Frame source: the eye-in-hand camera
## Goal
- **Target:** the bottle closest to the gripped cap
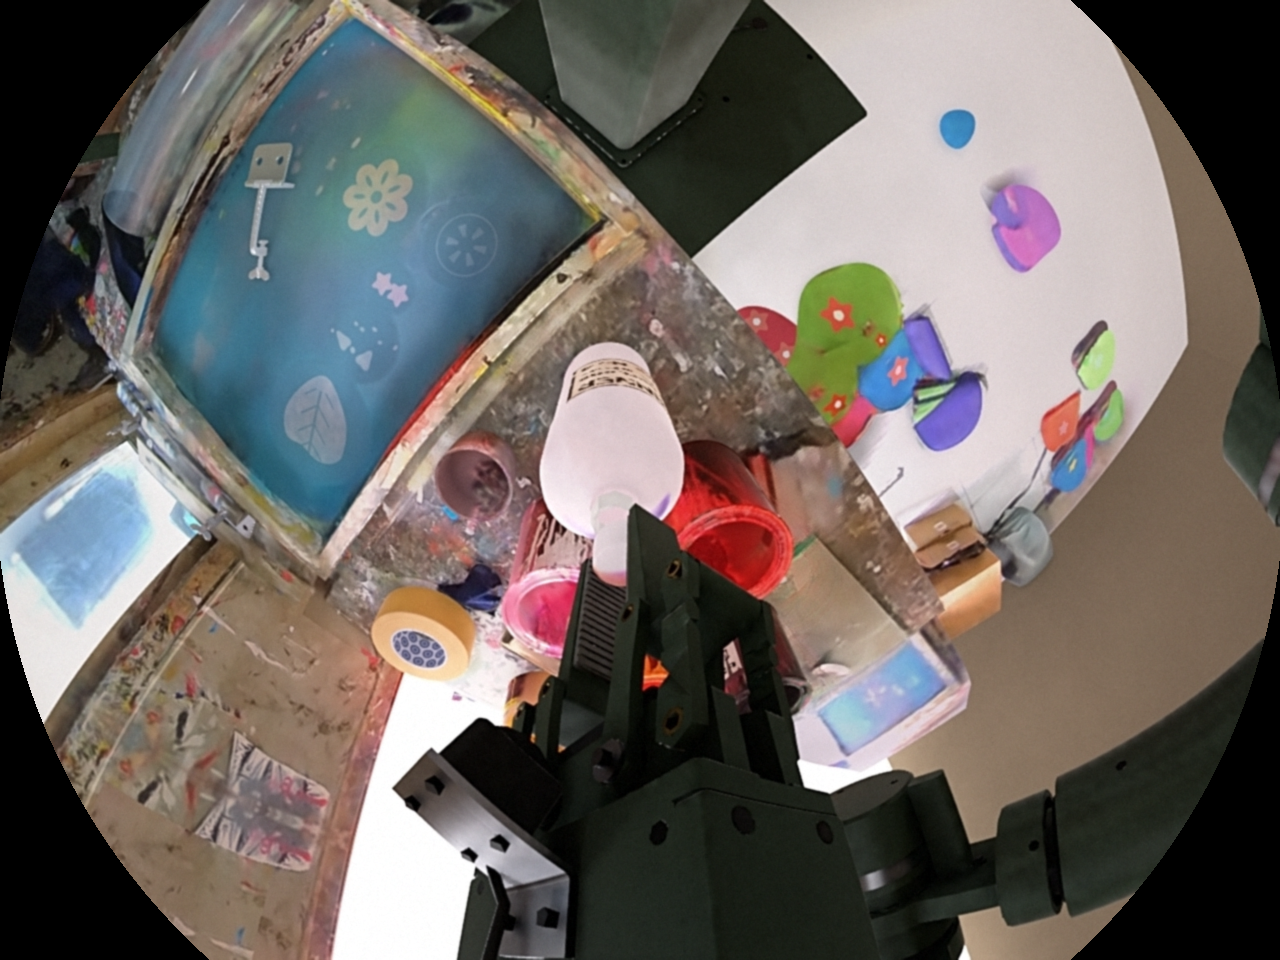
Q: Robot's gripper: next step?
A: Move the gripped cap 0.3 cm to the left and 0.8 cm nearer to the camera. Then slide it straight on.
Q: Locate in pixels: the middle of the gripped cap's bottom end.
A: [623, 544]
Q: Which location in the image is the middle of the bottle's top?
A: [615, 524]
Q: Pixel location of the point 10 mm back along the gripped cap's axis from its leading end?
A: [623, 557]
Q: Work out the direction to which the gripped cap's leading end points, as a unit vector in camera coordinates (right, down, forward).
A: [-0.06, -0.44, 0.90]
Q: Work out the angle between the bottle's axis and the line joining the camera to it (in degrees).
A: 33
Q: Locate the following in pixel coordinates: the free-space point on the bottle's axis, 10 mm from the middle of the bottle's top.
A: [616, 536]
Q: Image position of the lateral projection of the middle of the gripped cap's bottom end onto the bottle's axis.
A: [615, 531]
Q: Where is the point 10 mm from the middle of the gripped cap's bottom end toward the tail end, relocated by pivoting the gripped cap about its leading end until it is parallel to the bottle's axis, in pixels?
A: [624, 557]
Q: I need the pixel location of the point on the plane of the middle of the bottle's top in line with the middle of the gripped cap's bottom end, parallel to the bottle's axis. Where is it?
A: [622, 537]
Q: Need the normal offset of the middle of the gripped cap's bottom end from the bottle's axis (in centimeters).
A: 0.8
